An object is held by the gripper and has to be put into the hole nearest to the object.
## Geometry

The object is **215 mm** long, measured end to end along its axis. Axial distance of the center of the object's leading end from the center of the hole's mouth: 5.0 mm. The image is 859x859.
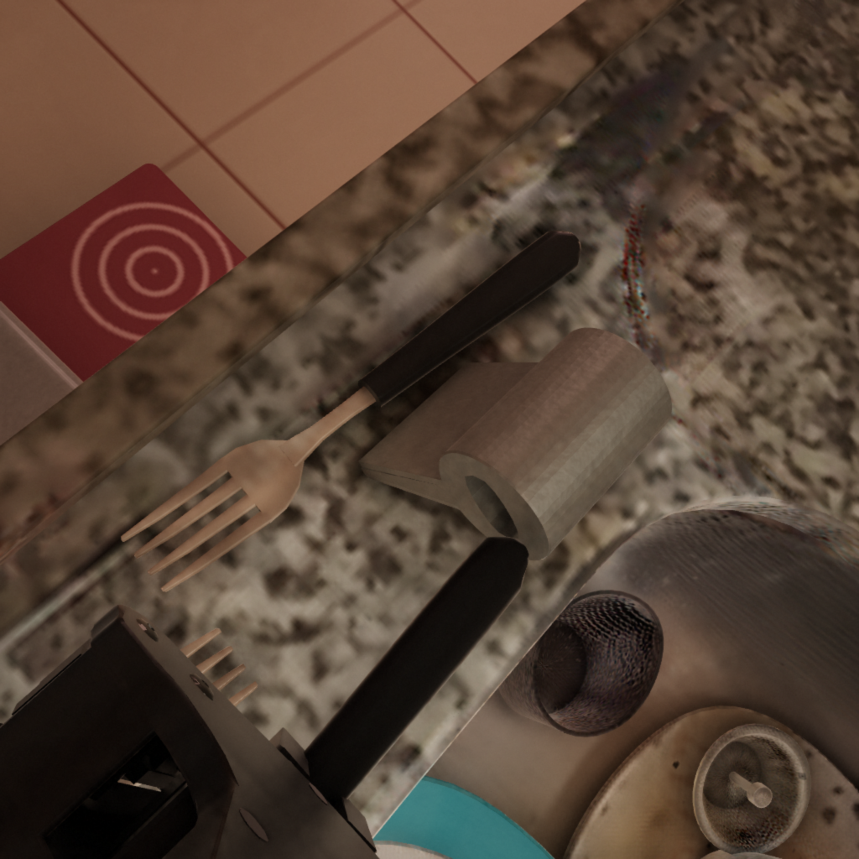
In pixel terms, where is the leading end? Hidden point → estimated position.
(514, 549)

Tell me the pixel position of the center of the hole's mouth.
(491, 507)

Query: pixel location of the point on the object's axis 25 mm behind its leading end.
(457, 617)

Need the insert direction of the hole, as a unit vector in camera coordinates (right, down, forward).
[0.67, -0.63, 0.39]

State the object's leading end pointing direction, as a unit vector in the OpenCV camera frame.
[0.58, -0.53, 0.62]

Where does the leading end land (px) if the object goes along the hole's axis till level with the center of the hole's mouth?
(527, 535)

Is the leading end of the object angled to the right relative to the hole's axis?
No

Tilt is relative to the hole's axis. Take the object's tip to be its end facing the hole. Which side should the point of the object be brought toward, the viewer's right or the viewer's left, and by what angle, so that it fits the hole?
The viewer's right, 2°

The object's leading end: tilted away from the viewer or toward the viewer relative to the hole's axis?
Away

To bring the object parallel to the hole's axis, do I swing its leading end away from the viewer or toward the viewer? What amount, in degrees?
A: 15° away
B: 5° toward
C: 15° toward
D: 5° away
C
